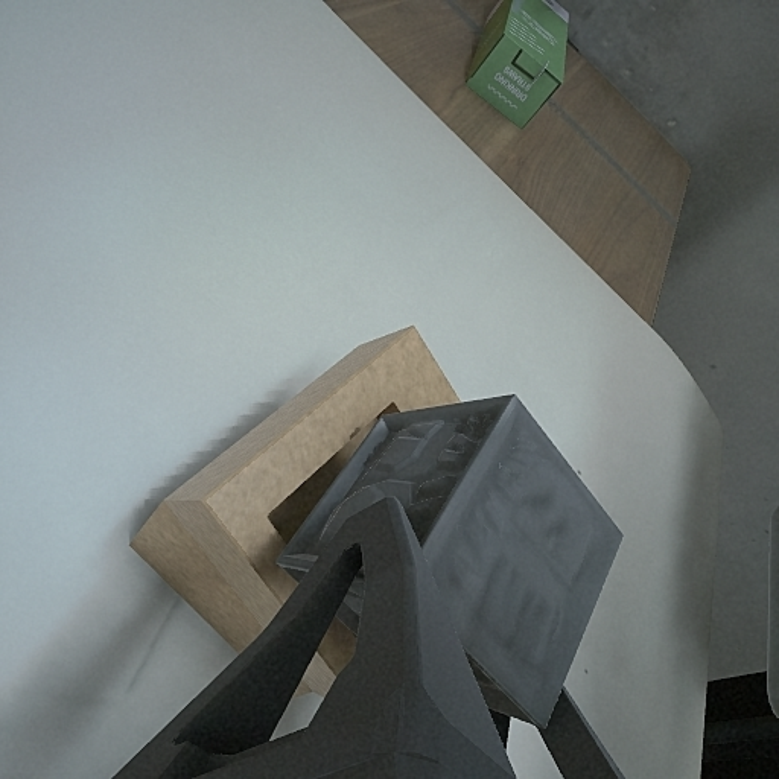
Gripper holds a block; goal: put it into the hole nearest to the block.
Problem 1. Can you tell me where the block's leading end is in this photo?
(389, 541)
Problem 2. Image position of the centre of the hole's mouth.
(384, 525)
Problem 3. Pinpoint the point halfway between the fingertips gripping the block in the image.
(444, 579)
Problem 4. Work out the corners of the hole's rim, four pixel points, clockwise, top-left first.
(265, 516), (393, 400), (479, 533), (374, 662)
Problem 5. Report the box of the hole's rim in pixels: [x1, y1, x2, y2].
[265, 400, 479, 662]
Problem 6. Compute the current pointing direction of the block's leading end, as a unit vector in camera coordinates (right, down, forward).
[-0.60, 0.13, 0.79]
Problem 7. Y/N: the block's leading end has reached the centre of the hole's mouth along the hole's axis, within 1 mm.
no
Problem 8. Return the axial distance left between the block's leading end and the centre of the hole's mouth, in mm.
12.3
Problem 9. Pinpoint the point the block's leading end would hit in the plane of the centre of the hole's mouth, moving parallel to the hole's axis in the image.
(367, 539)
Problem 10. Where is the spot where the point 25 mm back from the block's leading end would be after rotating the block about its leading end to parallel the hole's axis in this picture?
(444, 546)
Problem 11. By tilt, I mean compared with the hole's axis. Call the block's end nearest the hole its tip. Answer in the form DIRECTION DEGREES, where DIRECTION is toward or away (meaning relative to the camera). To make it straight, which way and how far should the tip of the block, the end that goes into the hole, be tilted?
away 2
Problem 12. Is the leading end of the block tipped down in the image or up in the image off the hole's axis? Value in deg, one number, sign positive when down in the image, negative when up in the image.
-1
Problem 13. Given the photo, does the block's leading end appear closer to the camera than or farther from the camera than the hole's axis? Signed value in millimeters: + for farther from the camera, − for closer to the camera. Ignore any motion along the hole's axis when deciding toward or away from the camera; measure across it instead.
-6.0
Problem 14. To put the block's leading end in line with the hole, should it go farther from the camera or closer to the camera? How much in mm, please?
6.0 mm farther
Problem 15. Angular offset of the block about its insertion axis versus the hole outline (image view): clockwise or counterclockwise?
counterclockwise
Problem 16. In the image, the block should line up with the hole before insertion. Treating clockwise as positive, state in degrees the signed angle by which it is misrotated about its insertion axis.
-11°
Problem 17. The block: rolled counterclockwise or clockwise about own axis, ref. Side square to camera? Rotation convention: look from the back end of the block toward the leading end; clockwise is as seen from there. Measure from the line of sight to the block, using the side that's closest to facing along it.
clockwise
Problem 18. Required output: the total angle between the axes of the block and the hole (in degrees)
2
